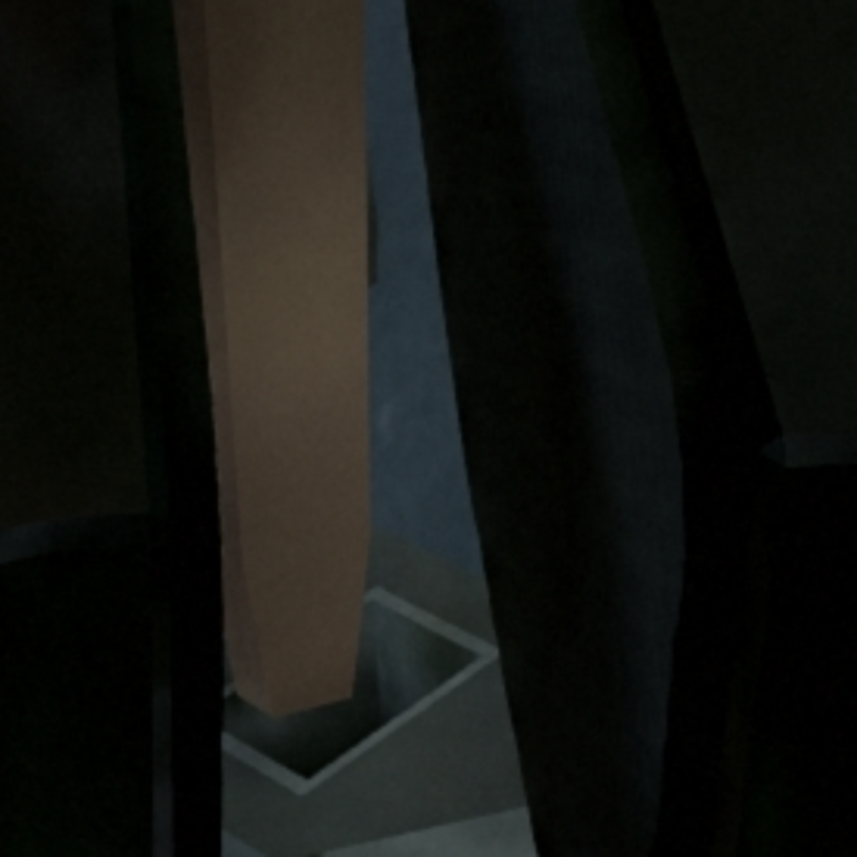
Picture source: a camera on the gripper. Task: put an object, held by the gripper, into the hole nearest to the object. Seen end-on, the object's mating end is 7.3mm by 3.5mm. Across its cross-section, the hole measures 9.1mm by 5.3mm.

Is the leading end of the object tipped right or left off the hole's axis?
left
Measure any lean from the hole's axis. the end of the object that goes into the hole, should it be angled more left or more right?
right
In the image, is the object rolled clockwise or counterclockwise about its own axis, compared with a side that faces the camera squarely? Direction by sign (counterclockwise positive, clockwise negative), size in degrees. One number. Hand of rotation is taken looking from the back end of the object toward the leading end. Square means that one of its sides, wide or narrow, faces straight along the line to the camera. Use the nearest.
31
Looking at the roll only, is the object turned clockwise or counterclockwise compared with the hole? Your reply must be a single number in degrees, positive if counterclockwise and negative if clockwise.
-13
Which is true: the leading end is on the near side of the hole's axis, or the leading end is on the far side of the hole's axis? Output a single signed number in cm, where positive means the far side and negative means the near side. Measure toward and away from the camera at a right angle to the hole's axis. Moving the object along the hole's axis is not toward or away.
-0.22
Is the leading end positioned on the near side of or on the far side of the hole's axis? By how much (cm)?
0.22 cm to the near side
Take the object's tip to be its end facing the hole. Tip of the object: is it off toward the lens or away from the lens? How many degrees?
Toward the lens, 14°
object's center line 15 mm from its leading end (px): [276, 270]
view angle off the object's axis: 68°
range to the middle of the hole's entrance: 11.8 cm
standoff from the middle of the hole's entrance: 0.13 cm
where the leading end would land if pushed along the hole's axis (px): [296, 728]
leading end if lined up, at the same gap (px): [338, 654]
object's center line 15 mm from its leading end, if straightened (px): [263, 313]
